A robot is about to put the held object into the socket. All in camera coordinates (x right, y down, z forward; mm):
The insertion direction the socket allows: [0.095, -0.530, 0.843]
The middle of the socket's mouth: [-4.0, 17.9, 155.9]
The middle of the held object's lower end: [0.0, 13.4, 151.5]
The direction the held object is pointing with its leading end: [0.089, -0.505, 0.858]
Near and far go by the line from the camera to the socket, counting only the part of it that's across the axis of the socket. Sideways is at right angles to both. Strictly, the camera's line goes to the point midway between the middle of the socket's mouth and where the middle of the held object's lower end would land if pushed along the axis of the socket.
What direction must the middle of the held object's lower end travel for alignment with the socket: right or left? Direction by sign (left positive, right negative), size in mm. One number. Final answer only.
+3.2
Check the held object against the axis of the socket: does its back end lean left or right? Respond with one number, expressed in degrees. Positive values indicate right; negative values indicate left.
+0.1
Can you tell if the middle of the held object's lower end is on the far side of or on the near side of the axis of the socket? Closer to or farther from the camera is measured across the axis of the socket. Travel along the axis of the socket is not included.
near side
